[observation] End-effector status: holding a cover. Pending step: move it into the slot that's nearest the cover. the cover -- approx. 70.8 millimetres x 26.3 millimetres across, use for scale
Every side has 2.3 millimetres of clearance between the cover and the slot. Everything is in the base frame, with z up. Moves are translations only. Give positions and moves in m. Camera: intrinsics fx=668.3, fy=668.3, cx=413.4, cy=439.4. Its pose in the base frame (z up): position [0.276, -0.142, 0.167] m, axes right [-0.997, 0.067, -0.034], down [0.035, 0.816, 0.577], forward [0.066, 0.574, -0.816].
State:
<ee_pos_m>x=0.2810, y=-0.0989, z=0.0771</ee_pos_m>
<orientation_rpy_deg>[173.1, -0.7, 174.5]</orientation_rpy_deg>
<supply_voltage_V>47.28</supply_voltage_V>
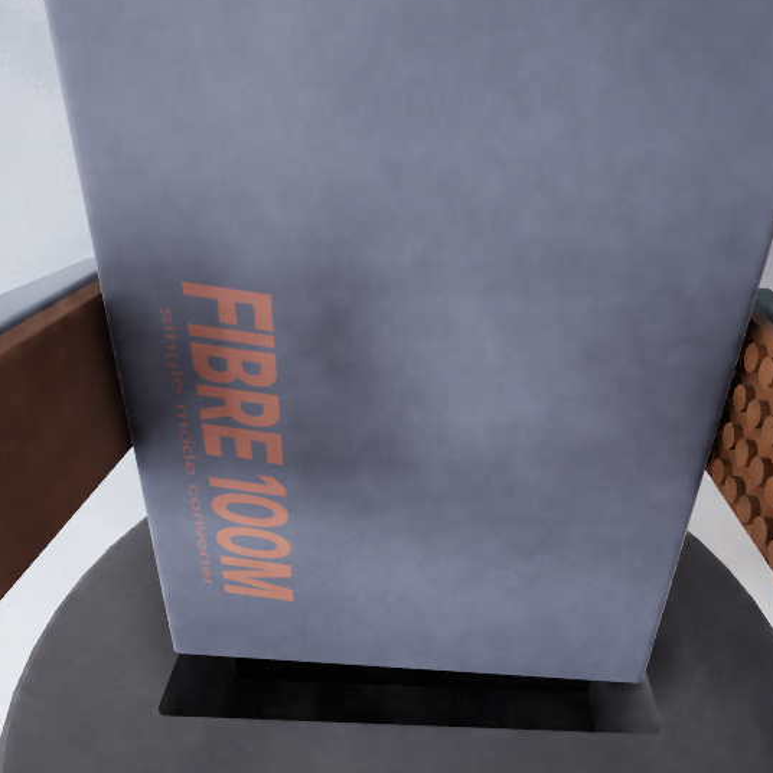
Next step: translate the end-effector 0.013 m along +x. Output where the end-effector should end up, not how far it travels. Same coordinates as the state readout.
x=0.2940, y=-0.0989, z=0.0771
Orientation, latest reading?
[173.1, -0.7, 174.5]
